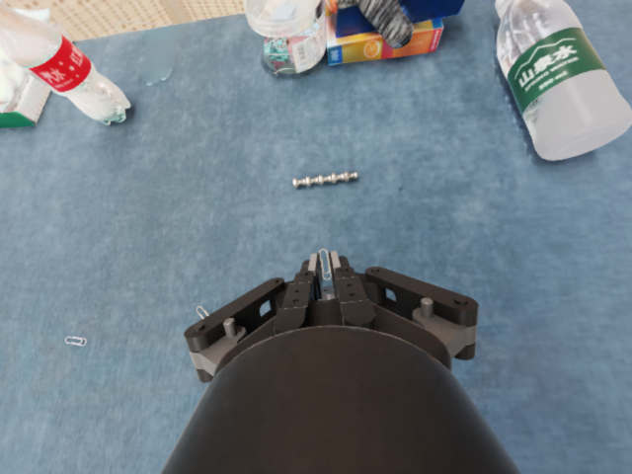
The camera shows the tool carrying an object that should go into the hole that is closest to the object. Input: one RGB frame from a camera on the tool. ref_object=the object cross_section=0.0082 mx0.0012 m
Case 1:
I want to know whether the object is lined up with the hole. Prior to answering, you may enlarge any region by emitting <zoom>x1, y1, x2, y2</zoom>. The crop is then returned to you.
<zoom>290, 230, 390, 330</zoom>
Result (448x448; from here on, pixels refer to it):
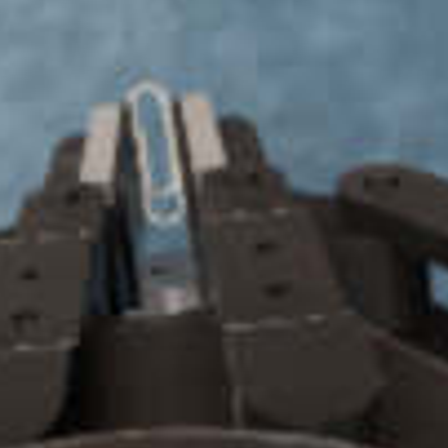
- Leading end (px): (167, 224)
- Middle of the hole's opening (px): (174, 268)
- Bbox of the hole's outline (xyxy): [149, 262, 199, 275]
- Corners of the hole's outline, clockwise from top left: (149, 269), (199, 262), (199, 267), (149, 275)
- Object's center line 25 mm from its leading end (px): (151, 101)
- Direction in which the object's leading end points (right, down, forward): [0.13, 0.95, 0.28]
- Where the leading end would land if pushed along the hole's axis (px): (174, 263)
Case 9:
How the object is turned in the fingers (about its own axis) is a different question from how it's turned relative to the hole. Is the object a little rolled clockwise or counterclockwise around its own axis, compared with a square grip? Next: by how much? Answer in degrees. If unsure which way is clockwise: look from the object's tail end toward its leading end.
Can't tell exactly from this view: somewhere between 11° clockwise and 38° counterclockwise. A closer look or another angle would help.
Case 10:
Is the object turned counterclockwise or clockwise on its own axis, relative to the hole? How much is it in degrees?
Unclear from this view: somewhere between 30° clockwise and 18° counterclockwise. A closer look or another angle would help.
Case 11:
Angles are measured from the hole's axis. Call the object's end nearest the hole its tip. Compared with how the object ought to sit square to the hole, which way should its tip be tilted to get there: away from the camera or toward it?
Toward it
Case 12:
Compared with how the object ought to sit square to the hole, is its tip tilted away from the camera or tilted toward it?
Away from the camera
